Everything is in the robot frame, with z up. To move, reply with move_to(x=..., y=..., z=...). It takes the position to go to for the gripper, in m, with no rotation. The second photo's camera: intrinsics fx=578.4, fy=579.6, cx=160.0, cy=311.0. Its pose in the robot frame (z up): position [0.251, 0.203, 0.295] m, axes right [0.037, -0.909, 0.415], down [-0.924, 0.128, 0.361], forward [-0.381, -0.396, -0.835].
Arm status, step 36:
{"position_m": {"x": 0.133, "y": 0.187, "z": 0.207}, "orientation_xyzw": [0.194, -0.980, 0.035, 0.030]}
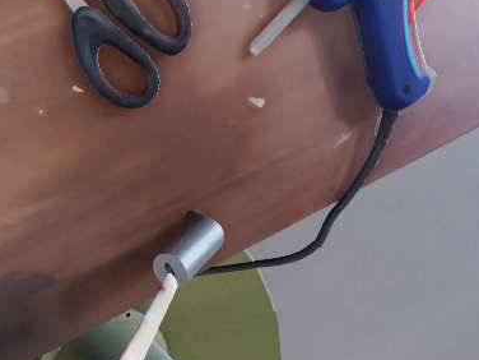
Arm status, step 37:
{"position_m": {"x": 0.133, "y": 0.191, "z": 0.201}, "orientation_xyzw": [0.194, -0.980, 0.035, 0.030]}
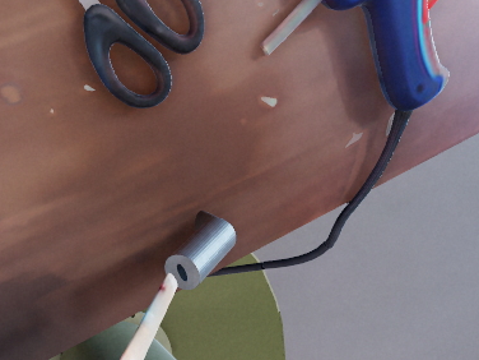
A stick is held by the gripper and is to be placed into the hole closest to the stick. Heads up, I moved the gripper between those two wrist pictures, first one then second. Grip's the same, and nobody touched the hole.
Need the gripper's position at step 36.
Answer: {"x": 0.133, "y": 0.187, "z": 0.207}

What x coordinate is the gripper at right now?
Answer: 0.133 m

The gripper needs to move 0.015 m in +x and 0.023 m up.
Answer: move_to(x=0.148, y=0.191, z=0.224)
